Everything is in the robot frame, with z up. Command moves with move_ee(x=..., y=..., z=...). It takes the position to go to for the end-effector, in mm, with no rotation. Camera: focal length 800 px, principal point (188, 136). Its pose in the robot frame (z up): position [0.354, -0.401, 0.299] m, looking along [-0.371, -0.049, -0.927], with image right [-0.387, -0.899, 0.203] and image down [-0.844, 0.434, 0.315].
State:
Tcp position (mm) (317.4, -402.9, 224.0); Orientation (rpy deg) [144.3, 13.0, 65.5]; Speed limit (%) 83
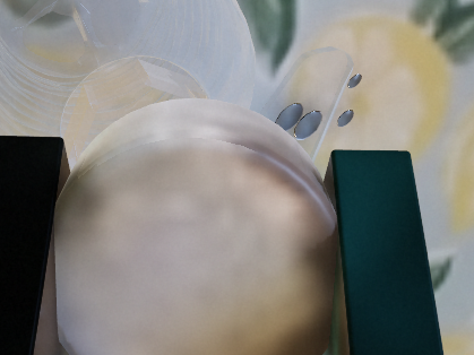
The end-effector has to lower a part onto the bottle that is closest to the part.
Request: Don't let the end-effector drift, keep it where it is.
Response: move_ee(x=317.4, y=-402.9, z=224.0)
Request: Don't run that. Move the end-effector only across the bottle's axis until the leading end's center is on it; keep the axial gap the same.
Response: move_ee(x=314.5, y=-401.6, z=224.0)
